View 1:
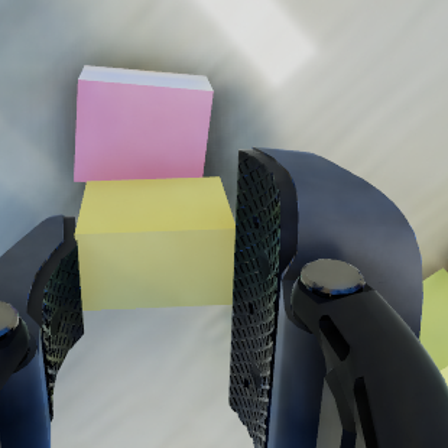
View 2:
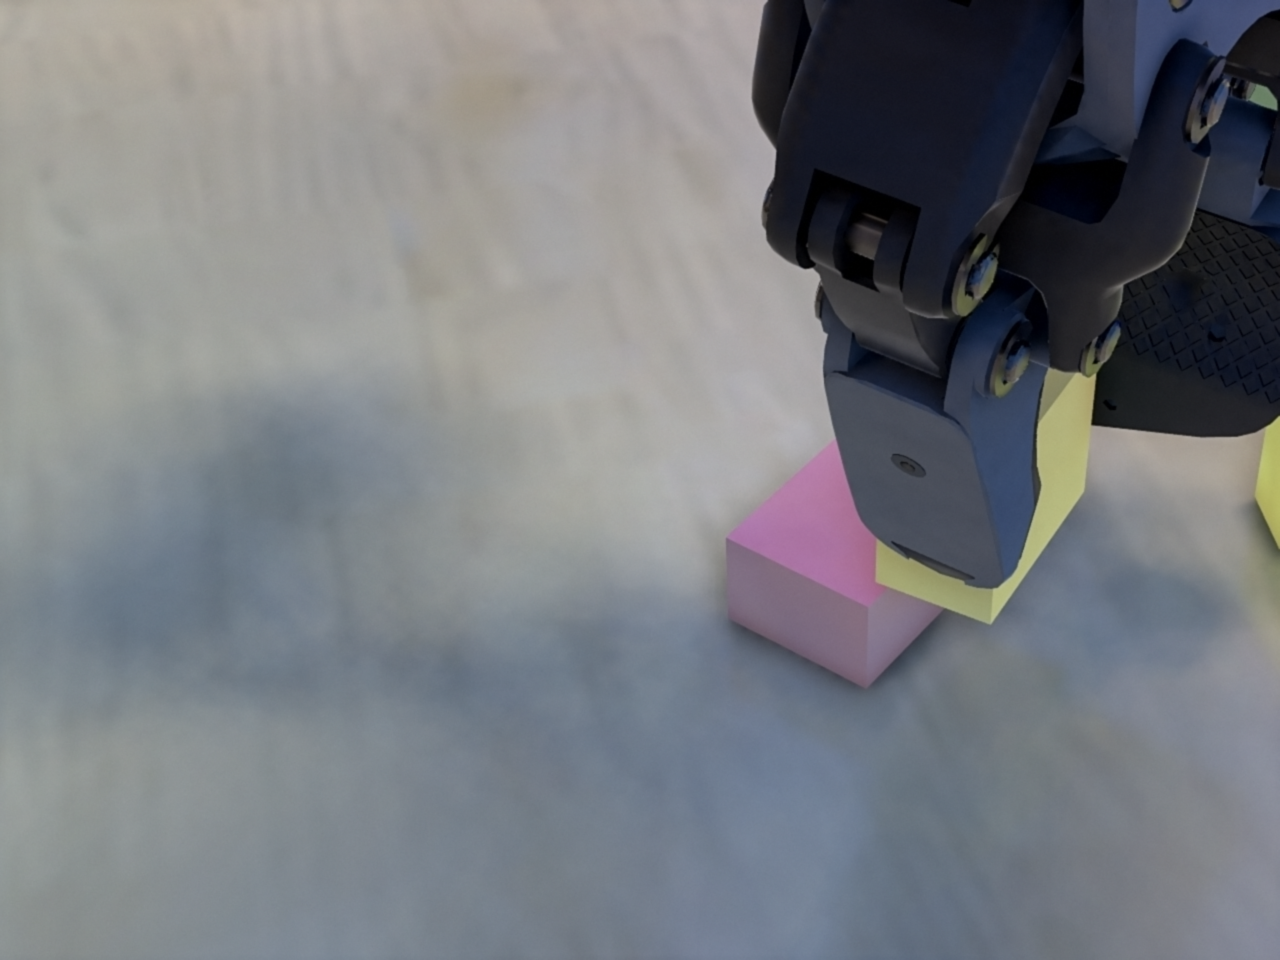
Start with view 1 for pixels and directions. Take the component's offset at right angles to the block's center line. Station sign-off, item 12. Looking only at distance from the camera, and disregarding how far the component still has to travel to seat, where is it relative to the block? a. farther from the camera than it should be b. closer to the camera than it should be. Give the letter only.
a

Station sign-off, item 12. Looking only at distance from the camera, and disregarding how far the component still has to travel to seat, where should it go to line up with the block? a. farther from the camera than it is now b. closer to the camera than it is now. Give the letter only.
b

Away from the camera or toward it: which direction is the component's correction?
Toward the camera.

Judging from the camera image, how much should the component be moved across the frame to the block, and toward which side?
2.6 mm toward the left

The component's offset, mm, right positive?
2.6 mm

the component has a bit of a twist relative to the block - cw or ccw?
ccw

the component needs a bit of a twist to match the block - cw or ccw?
cw
